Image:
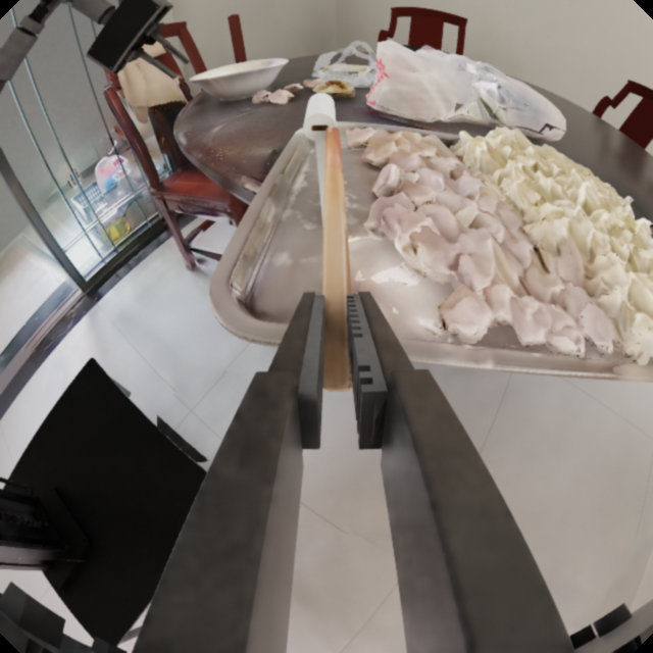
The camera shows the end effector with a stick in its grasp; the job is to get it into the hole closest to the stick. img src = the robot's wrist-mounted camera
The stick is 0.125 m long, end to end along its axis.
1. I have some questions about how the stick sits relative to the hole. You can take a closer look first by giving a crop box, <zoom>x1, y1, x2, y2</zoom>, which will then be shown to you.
<zoom>270, 80, 380, 190</zoom>
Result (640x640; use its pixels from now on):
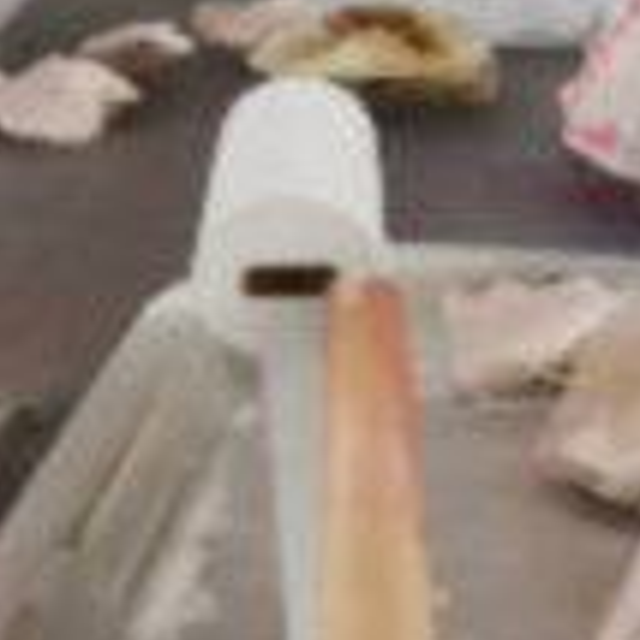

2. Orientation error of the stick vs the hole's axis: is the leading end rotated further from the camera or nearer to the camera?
Nearer

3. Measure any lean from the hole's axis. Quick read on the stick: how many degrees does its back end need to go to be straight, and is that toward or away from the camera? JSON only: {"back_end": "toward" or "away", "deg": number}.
{"back_end": "toward", "deg": 12}

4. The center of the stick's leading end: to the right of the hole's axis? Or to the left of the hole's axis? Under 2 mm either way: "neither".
Right

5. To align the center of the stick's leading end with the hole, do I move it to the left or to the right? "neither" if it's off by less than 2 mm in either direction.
Left

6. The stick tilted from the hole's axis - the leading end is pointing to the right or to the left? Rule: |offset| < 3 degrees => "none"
none

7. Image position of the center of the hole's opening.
(289, 280)

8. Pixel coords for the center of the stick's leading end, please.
(363, 285)

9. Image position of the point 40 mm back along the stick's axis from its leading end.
(372, 568)

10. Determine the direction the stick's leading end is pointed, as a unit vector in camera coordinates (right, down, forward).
[0.00, -0.93, 0.38]

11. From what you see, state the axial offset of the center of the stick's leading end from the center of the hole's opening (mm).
1.8 mm

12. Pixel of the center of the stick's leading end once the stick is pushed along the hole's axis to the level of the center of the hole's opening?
(362, 278)
